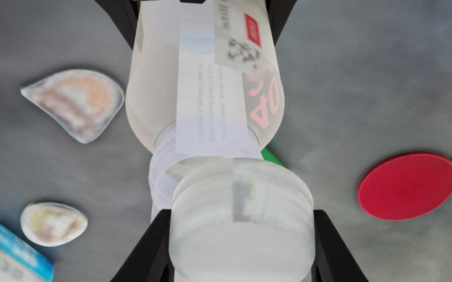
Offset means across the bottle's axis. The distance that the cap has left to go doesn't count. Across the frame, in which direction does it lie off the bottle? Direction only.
right
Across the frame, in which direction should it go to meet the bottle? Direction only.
left
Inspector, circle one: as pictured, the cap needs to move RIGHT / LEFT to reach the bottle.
Left
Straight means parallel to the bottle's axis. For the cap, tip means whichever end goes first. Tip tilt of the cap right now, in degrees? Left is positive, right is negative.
-5°
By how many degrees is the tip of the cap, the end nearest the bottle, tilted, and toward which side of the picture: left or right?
5° to the right
